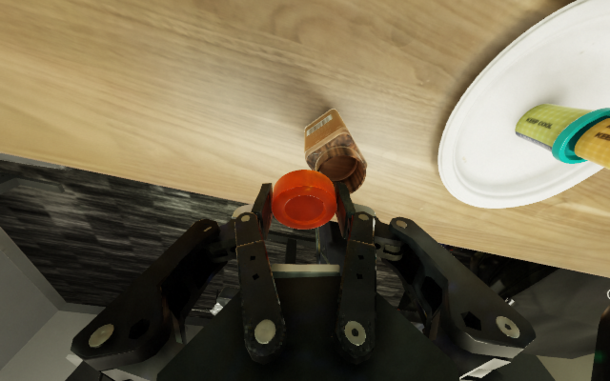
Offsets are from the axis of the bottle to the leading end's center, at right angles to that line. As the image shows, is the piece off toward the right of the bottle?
No

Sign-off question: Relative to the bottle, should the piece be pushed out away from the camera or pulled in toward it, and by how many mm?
In toward the camera, 4 mm

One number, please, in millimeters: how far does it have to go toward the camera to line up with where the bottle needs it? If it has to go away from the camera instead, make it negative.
+4 mm

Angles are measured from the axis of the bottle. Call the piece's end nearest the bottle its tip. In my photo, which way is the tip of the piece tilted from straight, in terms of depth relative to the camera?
Toward the camera

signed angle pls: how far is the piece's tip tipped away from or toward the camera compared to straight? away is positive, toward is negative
-8°

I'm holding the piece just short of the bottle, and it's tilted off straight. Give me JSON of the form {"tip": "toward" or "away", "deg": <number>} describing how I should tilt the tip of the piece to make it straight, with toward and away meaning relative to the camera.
{"tip": "away", "deg": 8}
